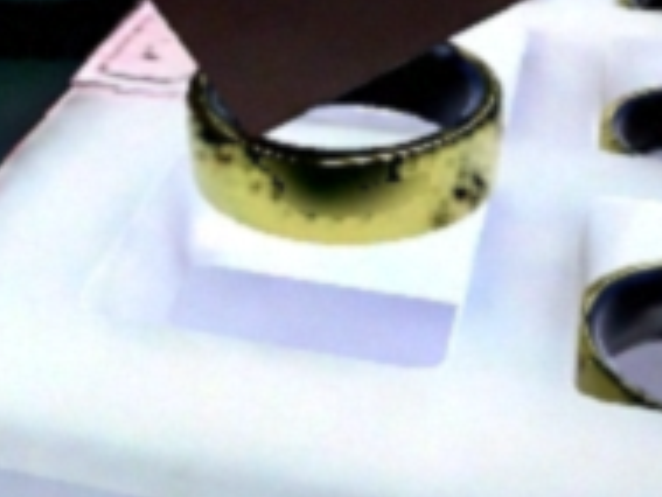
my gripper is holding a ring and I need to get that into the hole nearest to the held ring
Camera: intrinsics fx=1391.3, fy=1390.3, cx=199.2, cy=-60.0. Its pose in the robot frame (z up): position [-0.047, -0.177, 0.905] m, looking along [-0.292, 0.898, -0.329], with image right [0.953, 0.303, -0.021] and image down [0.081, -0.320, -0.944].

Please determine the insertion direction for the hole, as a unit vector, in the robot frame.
[0.00, 0.00, -1.00]

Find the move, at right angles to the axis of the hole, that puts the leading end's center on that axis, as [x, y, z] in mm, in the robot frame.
[-4.2, 2.0, 0.0]

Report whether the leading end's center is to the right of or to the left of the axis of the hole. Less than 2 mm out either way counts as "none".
right

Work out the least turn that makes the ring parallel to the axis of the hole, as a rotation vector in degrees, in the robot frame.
[-1, 1, 0]

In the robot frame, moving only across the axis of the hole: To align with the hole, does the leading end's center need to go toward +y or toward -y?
+y

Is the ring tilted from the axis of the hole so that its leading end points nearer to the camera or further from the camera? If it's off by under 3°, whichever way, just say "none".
none

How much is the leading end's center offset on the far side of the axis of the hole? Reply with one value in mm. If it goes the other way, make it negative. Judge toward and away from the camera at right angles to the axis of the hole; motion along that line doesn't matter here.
-2.8

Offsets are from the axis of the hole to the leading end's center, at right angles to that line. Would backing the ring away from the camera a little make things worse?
No

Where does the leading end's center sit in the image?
(344, 167)

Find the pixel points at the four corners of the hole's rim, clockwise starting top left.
(187, 142), (488, 181), (442, 371), (73, 308)

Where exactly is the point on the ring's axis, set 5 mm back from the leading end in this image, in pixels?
(343, 108)

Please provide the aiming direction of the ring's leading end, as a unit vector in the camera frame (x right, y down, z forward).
[0.05, 0.94, 0.34]

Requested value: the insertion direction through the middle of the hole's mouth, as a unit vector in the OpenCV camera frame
[0.02, 0.94, 0.33]

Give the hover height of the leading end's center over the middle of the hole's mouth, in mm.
8.2

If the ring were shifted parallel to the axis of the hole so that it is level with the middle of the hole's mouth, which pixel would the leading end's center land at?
(342, 260)
